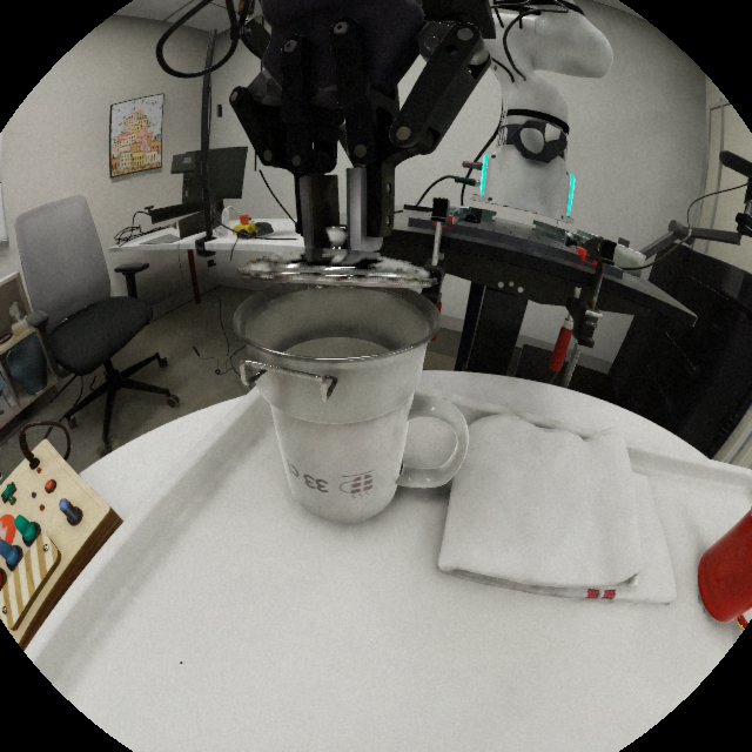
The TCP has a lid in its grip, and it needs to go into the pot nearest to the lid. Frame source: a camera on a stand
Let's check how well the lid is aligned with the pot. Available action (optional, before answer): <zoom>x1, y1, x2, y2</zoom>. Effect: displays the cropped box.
<zoom>120, 70, 550, 500</zoom>
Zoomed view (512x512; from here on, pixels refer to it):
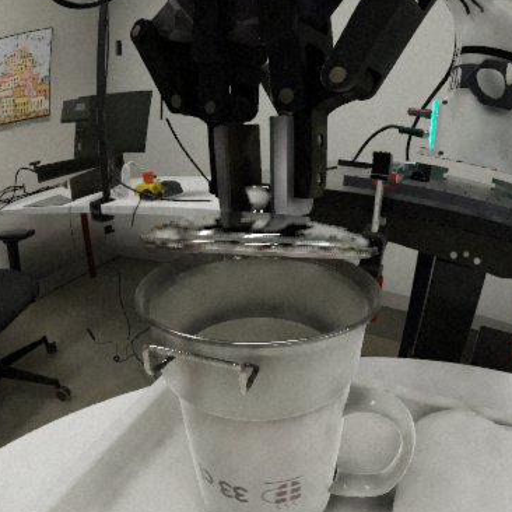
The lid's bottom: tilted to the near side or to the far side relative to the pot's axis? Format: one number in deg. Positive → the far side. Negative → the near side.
-13
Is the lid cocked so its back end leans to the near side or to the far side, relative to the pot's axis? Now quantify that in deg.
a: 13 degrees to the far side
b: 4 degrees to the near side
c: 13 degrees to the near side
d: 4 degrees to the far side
a
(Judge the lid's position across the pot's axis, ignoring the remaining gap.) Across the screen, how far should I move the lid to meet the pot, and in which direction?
0.9 mm to the right
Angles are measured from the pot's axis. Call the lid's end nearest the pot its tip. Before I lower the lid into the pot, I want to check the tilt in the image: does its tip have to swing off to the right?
Yes
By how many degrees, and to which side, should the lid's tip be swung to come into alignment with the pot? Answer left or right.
3 degrees, right
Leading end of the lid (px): (256, 245)
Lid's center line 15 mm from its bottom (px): (259, 208)
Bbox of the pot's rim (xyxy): [139, 246, 376, 341]
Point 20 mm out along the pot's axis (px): (259, 232)
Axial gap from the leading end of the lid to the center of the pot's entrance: 14.3 mm
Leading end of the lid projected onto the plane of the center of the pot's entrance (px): (256, 279)
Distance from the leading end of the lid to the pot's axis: 1.0 mm
